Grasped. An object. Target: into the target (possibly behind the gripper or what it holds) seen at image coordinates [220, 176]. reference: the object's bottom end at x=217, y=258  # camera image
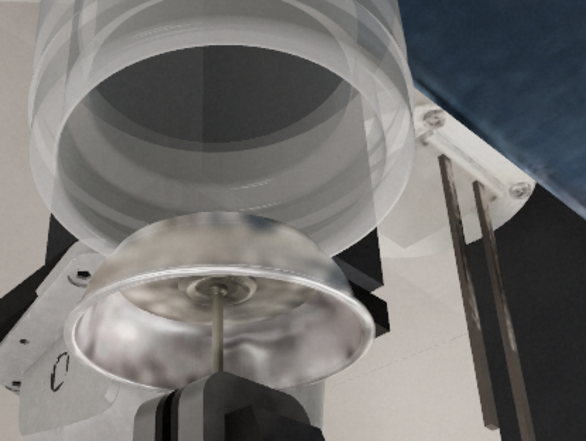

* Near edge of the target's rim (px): x=220, y=46
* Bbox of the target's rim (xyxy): [58, 48, 389, 271]
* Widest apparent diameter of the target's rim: 331 px
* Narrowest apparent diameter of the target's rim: 222 px
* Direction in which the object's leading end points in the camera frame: [0.02, -0.91, 0.42]
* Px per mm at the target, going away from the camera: 4.1
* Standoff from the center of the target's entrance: 12.5 mm
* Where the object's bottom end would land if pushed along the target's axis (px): x=217, y=197

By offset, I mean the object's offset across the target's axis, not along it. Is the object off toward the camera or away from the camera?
away from the camera

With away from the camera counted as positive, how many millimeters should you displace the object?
-5.2 mm

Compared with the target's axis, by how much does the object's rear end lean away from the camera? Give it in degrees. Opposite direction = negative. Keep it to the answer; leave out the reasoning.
7
